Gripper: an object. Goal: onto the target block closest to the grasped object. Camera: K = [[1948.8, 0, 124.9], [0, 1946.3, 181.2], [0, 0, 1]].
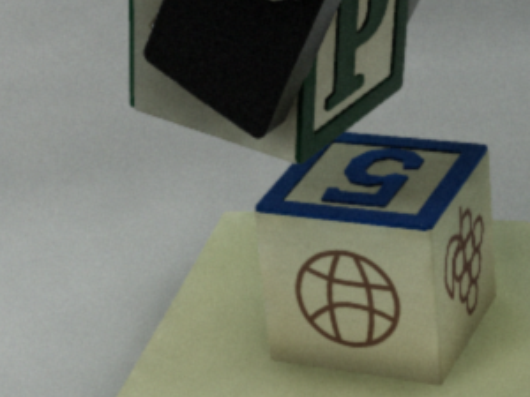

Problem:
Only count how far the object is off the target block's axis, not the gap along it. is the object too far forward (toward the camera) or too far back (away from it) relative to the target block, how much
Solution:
too far forward, 17 mm

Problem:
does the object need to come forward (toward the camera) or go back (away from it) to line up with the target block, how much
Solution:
back, 17 mm

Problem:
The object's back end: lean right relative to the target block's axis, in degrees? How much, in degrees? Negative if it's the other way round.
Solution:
7

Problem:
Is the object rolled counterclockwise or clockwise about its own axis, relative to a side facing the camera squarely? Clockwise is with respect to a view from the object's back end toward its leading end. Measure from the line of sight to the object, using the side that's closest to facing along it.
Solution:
clockwise

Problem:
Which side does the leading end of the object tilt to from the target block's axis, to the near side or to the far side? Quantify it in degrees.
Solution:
far side, 4 degrees

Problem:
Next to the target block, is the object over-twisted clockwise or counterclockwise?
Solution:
clockwise

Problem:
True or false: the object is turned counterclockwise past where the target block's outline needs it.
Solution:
False
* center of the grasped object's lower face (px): (267, 98)
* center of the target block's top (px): (372, 175)
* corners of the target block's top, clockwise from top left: (319, 129), (489, 143), (431, 226), (251, 207)
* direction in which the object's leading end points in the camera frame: [0.01, 0.86, 0.50]
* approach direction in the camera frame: [0.13, 0.89, 0.43]
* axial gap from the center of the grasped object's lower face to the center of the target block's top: 23 mm
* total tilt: 8 degrees
